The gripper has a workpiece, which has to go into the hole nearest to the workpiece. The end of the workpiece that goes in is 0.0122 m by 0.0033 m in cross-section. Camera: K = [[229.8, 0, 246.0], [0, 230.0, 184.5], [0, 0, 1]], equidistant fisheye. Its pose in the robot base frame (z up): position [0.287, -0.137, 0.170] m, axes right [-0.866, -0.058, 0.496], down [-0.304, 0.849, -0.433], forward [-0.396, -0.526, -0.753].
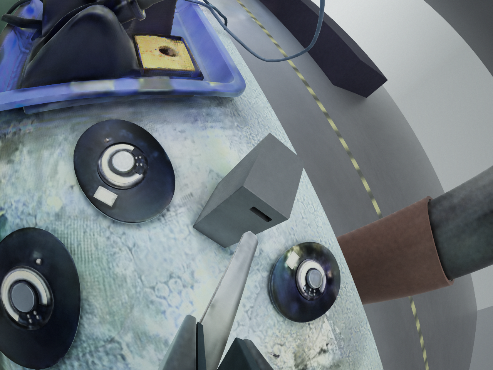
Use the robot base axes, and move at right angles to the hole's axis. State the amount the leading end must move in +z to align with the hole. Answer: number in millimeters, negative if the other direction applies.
-1.3

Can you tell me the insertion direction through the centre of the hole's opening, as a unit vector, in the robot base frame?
[-0.33, -0.94, 0.00]

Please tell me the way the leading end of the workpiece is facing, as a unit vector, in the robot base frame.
[-0.38, -0.90, -0.19]

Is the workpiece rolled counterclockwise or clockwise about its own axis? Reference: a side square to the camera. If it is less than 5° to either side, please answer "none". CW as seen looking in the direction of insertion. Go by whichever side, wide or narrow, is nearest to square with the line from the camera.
clockwise

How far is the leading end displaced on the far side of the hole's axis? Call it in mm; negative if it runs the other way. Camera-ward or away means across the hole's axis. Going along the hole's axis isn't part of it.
-1.6

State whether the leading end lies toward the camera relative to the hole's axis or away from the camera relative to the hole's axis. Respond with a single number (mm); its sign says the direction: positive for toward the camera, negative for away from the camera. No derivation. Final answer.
1.6

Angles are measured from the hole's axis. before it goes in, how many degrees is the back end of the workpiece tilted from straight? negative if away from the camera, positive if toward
+11.7°

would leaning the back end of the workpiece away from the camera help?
yes

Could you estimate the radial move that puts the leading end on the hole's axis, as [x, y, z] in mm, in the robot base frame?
[-0.9, 0.3, -1.3]

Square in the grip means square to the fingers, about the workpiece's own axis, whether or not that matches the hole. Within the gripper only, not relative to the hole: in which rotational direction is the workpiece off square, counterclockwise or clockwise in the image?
Clockwise
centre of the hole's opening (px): (260, 214)
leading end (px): (252, 234)
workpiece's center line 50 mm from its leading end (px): (218, 320)
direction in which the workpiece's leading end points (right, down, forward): [0.29, -0.57, 0.77]
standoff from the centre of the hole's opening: 14.9 mm
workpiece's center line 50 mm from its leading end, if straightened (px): (214, 323)
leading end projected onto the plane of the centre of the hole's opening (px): (260, 212)
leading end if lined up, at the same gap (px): (252, 235)
